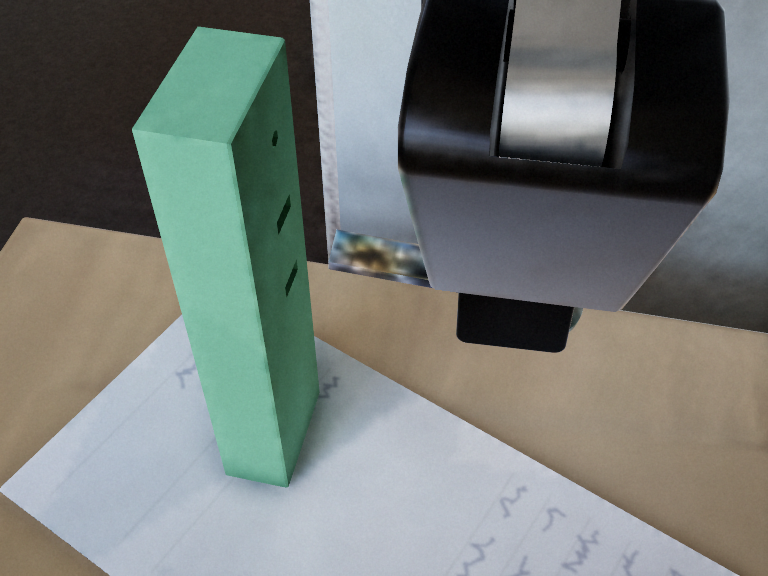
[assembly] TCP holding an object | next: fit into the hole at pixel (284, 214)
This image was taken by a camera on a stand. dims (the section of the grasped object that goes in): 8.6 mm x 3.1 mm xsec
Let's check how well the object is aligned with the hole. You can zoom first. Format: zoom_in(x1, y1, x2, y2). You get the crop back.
zoom_in(190, 130, 460, 400)
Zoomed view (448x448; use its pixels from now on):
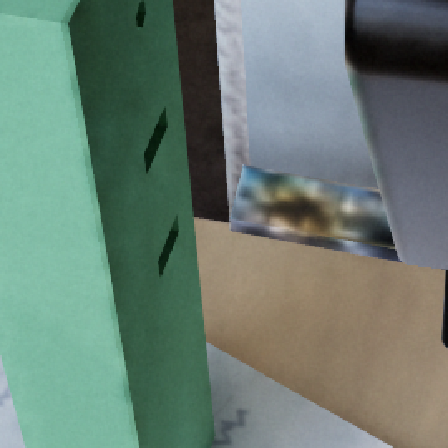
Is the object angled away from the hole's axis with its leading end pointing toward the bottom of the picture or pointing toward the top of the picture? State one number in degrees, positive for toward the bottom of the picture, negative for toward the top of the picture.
-1
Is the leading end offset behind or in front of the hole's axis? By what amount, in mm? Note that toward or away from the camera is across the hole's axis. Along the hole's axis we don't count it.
6 mm in front
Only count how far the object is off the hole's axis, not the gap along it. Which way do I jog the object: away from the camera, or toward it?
away
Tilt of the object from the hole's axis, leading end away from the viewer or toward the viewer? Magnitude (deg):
6° toward
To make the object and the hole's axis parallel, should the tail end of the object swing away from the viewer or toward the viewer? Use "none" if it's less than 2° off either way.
Toward
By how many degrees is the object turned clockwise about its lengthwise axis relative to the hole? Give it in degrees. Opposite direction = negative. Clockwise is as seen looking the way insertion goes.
-10
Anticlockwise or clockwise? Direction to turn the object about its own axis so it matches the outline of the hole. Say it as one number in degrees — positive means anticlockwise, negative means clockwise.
-10
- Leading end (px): x=236, y=197
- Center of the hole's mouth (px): x=155, y=139
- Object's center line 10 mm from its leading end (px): x=313, y=212
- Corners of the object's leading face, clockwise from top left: x=243, y=163, x=242, y=176, x=229, y=231, x=229, y=219
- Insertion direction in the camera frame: [-0.97, -0.17, 0.15]
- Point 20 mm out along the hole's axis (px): x=302, y=163
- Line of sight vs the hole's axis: 75°
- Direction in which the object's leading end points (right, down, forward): [-0.98, -0.18, 0.03]
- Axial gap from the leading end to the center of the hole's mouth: 13 mm
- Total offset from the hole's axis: 9 mm
